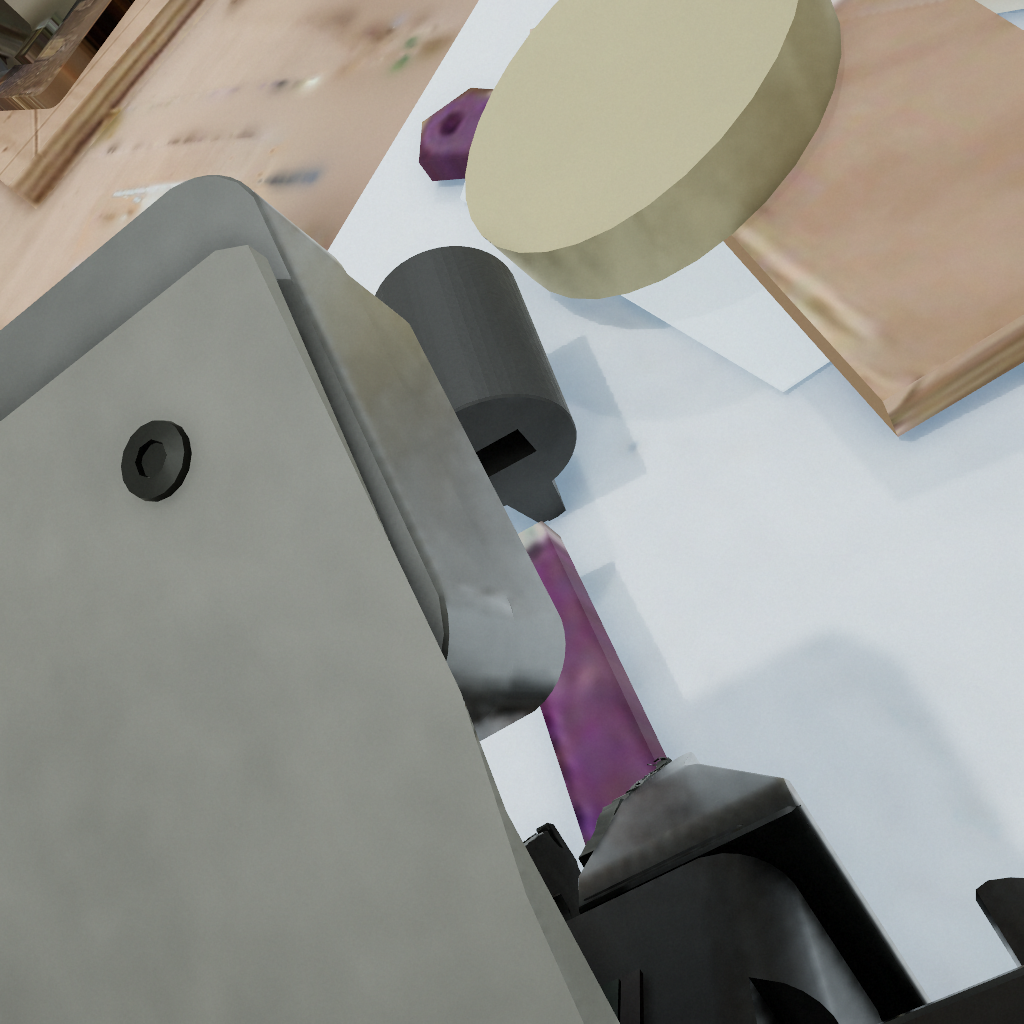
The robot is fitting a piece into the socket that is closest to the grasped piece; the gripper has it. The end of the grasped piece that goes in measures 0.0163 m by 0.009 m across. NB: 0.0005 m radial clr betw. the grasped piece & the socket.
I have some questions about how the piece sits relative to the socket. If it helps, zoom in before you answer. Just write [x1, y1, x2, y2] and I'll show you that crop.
[310, 400, 750, 840]
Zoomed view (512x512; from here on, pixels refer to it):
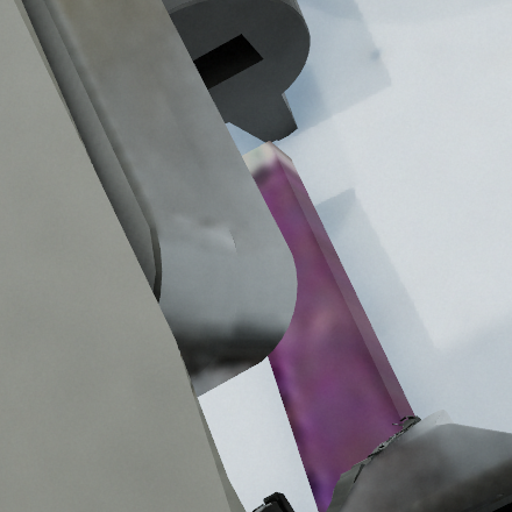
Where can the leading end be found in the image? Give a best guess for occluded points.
(249, 164)
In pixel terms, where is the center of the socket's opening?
(214, 67)
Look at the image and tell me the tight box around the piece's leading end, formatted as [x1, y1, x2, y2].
[207, 137, 289, 190]
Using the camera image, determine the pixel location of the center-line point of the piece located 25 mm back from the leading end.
(293, 276)
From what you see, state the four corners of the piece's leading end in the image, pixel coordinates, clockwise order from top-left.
(207, 174), (268, 137), (289, 155), (231, 190)
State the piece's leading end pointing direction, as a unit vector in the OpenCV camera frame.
[-0.30, -0.76, 0.57]
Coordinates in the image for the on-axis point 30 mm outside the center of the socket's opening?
(256, 196)
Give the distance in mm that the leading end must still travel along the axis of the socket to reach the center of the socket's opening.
17.6 mm
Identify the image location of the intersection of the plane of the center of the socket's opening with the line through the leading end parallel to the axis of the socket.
(226, 94)
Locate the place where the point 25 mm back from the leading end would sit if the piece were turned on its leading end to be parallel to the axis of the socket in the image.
(286, 279)
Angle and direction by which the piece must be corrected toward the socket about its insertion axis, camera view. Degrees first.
3° clockwise
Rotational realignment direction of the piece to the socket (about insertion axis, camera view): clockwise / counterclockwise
clockwise
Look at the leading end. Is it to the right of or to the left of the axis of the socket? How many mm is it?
0.6 mm right
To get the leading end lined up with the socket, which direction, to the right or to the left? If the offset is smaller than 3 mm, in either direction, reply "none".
none
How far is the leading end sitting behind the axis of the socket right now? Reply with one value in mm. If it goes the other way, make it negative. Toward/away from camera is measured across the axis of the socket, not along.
+9.3
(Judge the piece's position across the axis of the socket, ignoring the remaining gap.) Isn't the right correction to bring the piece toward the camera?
Yes
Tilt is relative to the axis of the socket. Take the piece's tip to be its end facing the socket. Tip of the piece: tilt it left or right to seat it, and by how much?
Right by 3°
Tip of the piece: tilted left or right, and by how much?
Left by 3°
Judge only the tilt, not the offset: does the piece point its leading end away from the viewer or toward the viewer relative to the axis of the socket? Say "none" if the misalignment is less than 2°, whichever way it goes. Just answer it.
none
